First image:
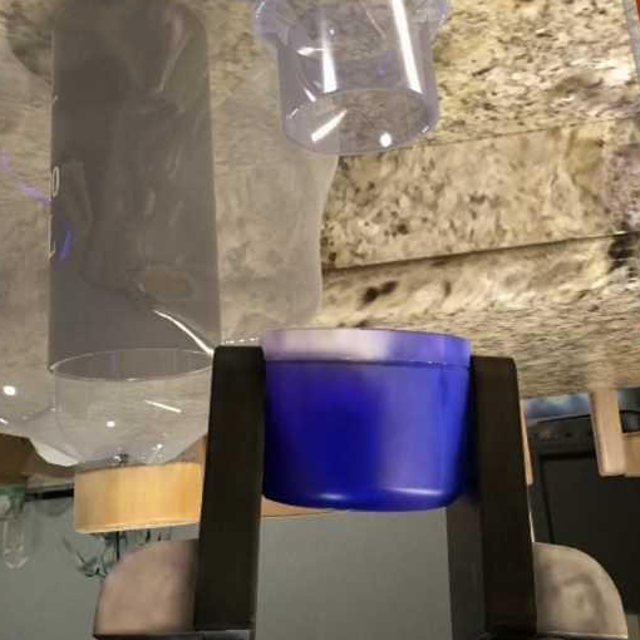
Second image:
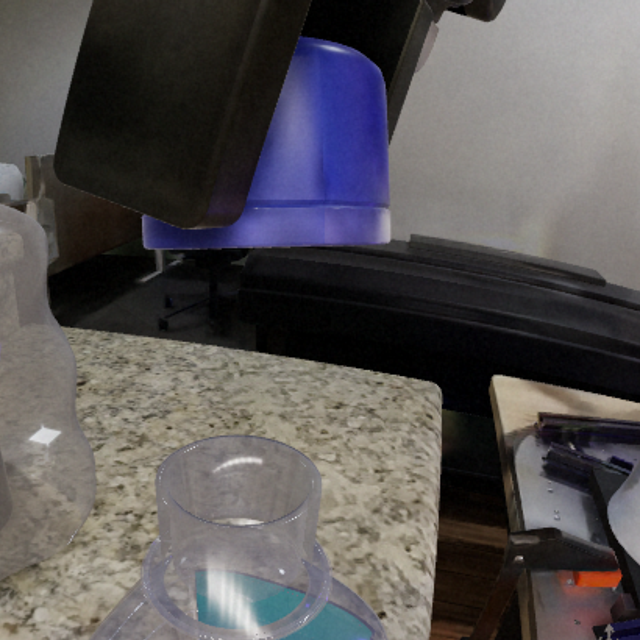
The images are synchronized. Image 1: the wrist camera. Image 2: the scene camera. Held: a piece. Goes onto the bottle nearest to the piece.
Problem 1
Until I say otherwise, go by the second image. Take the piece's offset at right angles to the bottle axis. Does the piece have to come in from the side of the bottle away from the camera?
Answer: Yes

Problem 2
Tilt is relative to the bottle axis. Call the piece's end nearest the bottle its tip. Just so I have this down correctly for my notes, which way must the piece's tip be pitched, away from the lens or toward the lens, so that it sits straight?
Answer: Away

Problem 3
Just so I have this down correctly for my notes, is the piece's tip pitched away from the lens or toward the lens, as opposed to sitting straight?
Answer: Toward

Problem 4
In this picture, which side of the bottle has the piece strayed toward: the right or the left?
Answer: It has strayed toward the right.

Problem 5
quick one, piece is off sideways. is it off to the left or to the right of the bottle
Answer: to the right

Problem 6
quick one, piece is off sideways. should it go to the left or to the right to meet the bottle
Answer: to the left

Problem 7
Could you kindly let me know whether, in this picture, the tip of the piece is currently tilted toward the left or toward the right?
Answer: The tip is tilted toward the right.

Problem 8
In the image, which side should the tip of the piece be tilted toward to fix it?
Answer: Left

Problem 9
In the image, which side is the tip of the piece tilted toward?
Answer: Right
